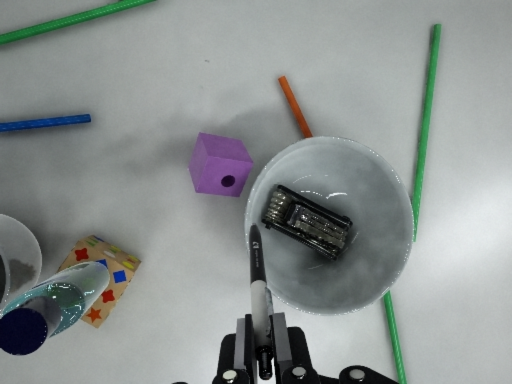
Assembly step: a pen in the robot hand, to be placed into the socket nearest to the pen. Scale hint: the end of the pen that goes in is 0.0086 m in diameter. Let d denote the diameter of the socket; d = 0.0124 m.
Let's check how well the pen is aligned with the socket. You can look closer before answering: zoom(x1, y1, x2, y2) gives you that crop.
zoom(200, 150, 320, 270)
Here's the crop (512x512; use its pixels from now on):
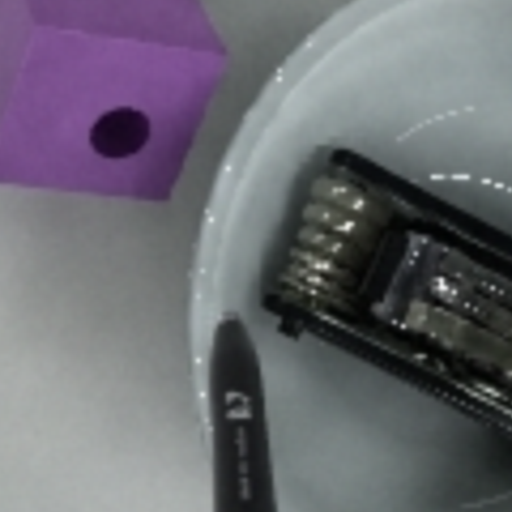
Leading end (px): (229, 318)
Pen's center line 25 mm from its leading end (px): (235, 388)
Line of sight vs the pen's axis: 26 degrees
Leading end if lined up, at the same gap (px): (201, 326)
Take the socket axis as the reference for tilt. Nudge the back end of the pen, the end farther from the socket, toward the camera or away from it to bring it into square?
Away from it
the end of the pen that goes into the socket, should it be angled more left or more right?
left
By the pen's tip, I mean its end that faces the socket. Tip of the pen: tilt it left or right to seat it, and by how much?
Left by 9°
